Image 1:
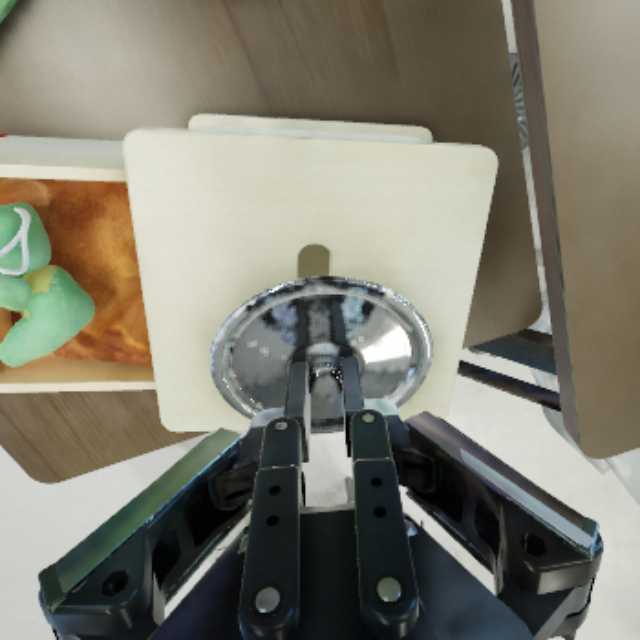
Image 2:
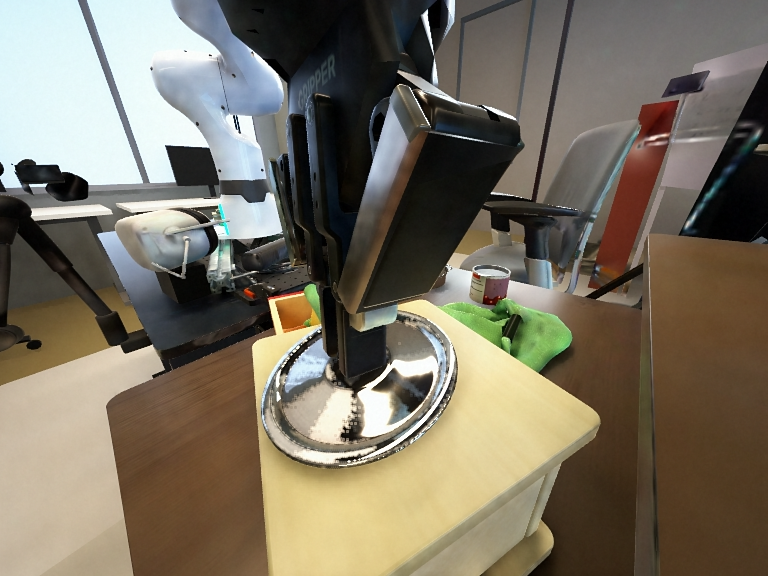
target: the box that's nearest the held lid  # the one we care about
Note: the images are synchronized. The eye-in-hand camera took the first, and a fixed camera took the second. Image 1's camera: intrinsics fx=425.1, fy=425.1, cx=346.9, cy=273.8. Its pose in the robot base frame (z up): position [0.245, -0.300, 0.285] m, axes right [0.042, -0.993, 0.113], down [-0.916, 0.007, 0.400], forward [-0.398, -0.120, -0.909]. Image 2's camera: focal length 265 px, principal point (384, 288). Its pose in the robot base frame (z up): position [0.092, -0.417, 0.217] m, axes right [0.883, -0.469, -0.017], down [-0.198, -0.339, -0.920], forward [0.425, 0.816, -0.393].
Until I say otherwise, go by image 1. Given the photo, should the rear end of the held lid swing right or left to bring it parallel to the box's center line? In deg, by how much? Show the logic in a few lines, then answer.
Leading end at (324, 363)
10 mm back along its center line: (325, 381)
If it were straight, that would be at (325, 377)
The difference has a component of 0.5 px left
At about 2.32 px/mm, that's 0.5 / 2.32 = 0.2 mm
Its rear end leans asin(0.2 / 10) = 1° that way, so its leading end points right
So: right, 1°
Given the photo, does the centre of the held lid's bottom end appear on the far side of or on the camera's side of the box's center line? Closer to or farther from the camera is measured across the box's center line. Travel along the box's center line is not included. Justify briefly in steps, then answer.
Image 1: leading end at (324, 363), box at (315, 305)
Image 2: leading end at (359, 367), box at (393, 371)
Let g be the gap along the axis, d the offset away from image 1's camera, and s the offset to the right in image 1
s ≈ 1.2 mm
In image 1 it looks 26.7 mm out along the axis: 0.47 g + 0.88 d - 0.01 s = 26.7
In image 2 it looks 1.9 mm out along the axis: 0.76 g - 0.38 d - 0.53 s = 1.9
Solving: g = 14.6 mm, d = 22.6 mm
So: far side
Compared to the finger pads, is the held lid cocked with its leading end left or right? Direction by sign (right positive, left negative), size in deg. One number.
-2
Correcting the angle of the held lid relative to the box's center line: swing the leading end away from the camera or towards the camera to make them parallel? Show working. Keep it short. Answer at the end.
If it were straight, the held lid would be seen about 36° from end-on
It's seen about 47° from end-on
Its rear end leans 47 - 36 = 11° away from the camera, so its leading end points towards the camera
So: away
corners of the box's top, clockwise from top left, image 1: (116, 127), (503, 147), (448, 424), (161, 434)
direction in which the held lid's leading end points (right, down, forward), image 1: [-0.10, -0.58, 0.81]
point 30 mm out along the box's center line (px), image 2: (393, 327)
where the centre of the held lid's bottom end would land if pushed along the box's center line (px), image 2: (360, 388)
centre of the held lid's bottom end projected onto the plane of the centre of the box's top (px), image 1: (322, 345)
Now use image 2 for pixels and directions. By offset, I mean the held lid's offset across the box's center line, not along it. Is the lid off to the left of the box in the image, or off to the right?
It's off to the left.
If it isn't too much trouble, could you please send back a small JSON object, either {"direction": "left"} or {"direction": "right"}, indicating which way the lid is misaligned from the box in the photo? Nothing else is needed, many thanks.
{"direction": "left"}
